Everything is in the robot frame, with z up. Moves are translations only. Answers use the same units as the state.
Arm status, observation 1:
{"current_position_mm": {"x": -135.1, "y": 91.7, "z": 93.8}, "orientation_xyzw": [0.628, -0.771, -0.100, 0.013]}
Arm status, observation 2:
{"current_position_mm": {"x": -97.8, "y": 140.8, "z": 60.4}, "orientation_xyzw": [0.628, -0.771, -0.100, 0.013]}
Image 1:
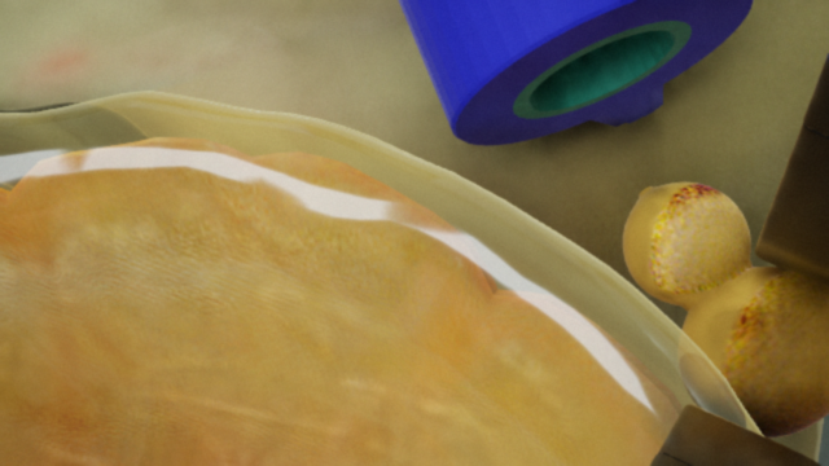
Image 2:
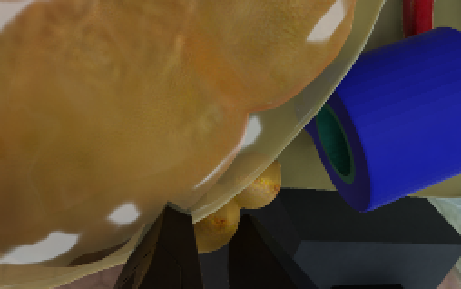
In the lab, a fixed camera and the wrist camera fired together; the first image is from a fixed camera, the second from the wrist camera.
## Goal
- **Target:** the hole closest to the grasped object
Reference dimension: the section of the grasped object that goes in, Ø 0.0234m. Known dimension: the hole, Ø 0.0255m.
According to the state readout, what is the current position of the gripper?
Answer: {"x": -97.8, "y": 140.8, "z": 60.4}
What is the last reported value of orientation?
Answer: [0.628, -0.771, -0.100, 0.013]
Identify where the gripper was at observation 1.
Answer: {"x": -135.1, "y": 91.7, "z": 93.8}
